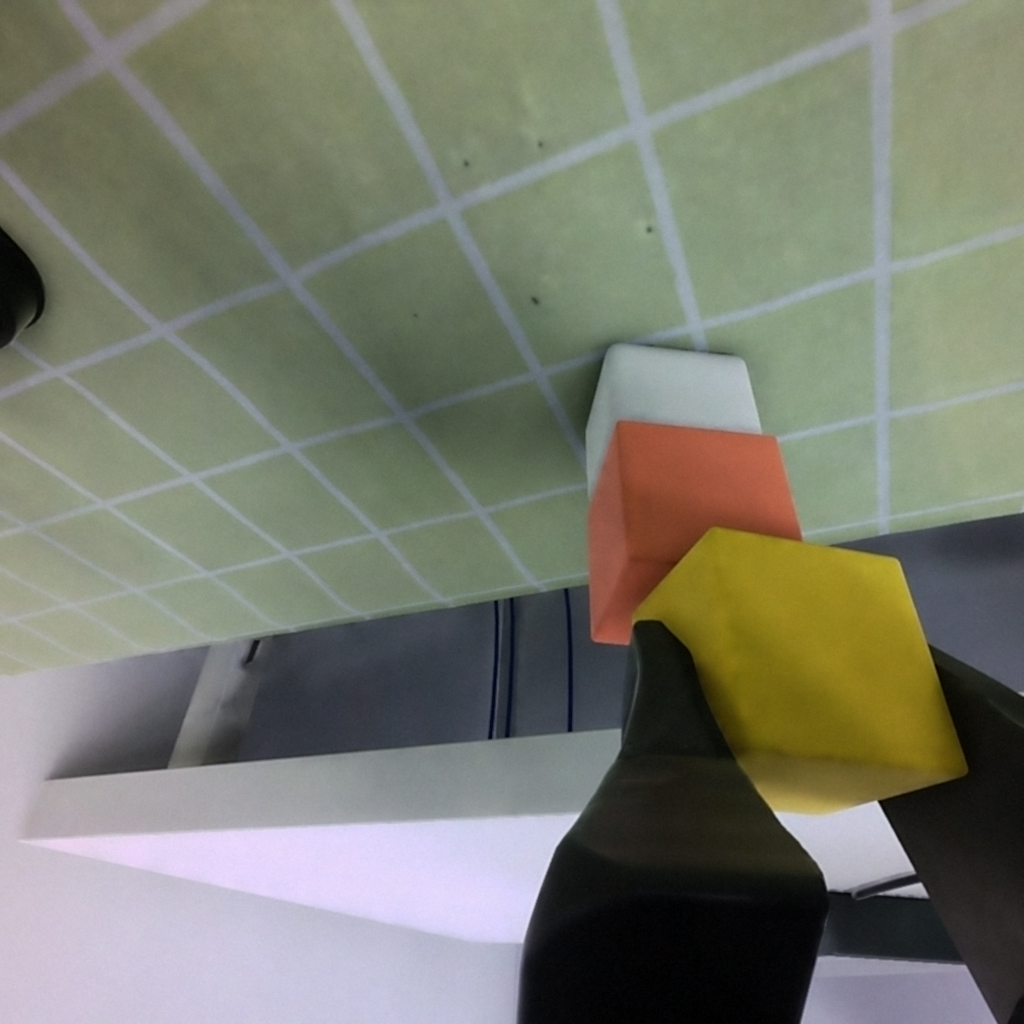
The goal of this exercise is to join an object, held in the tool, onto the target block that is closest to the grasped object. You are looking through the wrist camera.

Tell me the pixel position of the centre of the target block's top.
(692,613)
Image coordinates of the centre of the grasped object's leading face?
(753,586)
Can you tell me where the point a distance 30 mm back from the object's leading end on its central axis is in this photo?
(785,756)
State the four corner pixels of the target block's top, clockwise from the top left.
(627,558), (816,576), (743,657), (590,643)
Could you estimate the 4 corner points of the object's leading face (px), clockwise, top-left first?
(711,523), (900,556), (785,635), (629,612)
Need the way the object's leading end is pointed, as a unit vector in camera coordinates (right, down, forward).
[0.03, -0.83, 0.56]
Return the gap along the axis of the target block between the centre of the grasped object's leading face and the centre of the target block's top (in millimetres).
2 mm
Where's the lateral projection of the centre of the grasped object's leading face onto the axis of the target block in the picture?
(693,623)
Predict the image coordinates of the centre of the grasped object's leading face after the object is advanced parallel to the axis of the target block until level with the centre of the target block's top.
(751,576)
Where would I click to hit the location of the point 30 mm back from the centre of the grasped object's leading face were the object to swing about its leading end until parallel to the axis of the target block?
(785,753)
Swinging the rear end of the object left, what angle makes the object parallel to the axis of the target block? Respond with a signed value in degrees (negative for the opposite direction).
0
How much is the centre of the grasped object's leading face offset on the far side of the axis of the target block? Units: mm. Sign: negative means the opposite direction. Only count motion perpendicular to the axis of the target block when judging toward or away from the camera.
-12
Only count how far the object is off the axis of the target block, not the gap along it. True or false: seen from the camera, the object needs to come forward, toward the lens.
False
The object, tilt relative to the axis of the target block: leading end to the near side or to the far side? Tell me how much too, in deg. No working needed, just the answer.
Near side, 3°
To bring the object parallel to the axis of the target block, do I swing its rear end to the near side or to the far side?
Near side
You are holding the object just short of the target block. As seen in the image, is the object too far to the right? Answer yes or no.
Yes
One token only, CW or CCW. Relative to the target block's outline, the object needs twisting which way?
CCW
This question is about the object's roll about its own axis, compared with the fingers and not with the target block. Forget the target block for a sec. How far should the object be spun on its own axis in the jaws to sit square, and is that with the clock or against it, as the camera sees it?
13 degrees against the clock
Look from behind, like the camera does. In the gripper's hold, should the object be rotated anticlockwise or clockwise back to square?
It should be rotated anticlockwise by 13 degrees.
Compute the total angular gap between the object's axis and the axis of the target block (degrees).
3°
